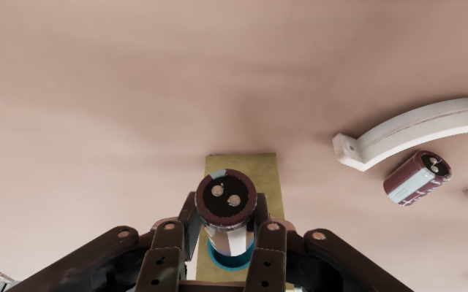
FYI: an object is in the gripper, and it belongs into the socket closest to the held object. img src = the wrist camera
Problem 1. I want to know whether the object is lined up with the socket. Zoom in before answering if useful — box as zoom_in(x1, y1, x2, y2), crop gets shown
zoom_in(150, 122, 320, 292)
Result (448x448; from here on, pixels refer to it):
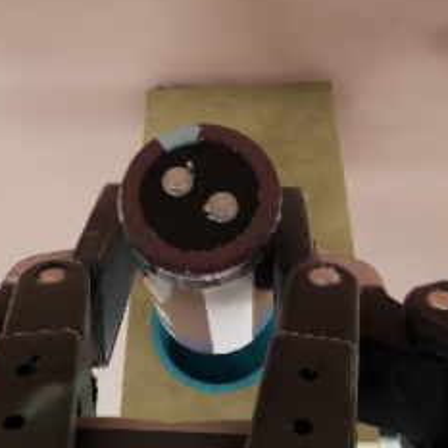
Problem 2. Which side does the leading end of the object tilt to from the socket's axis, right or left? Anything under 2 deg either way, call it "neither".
neither
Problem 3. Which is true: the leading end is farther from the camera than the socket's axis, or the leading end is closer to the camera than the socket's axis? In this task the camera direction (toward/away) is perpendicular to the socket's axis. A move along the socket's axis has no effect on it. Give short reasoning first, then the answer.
Leading end at [215, 292], socket at [219, 318]
Gap along the axis ≈ 13.1 mm
Pushed straight in, it lands at [219, 311]
Its miss has a component of 7.0 px farther from the camera
Scale that way ≈ 3.7 px/mm
Offset = 7.0 / 3.7 = 1.9 mm
Answer: Farther
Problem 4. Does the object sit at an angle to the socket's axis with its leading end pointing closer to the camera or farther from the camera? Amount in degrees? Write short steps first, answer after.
Leading end at [215, 292]
50 mm back along its center line: [202, 214]
If it were straight, that would be at [193, 193]
The difference has a component of 21.6 px closer to the camera
At about 4.47 px/mm, that's 21.6 / 4.47 = 4.8 mm
Its tail end leans asin(4.8 / 50) = 6° that way, so its leading end points farther from the camera
Answer: 6 deg farther
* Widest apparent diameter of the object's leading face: 121 px
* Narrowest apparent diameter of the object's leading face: 118 px
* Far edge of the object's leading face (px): [202, 236]
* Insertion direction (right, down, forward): [0.08, 0.64, 0.76]
